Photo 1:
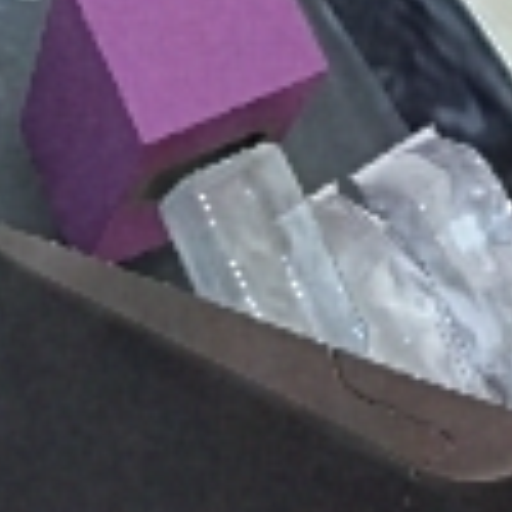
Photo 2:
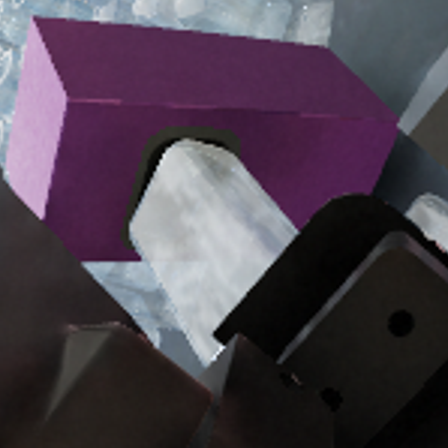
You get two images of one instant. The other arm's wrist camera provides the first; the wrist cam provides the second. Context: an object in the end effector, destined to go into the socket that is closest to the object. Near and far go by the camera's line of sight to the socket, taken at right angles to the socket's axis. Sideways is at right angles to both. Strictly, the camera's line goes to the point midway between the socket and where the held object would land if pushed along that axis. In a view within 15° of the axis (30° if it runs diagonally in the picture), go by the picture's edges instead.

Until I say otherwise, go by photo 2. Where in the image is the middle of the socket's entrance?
(180, 192)
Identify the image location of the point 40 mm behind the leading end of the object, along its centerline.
(240, 281)
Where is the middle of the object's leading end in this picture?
(179, 193)
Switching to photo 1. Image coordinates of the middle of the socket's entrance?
(203, 167)
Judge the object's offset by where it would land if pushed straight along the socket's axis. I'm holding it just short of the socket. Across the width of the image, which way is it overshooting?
To the right.
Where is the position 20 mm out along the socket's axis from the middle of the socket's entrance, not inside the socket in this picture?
(233, 235)
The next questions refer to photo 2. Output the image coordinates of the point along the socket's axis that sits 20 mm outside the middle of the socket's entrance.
(205, 236)
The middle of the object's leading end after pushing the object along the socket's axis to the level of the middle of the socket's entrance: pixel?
(175, 187)
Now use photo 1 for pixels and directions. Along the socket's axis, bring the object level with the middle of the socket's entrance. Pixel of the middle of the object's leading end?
(211, 161)
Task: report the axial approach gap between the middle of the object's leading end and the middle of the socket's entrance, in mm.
3.1 mm
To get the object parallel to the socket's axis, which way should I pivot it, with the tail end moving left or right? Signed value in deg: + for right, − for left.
-3
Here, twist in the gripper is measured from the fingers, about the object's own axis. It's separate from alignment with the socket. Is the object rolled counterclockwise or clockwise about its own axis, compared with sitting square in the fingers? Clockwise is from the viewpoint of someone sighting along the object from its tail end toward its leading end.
Counterclockwise
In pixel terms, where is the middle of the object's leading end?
(216, 172)
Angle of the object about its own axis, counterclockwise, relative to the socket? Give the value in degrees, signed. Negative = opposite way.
-13
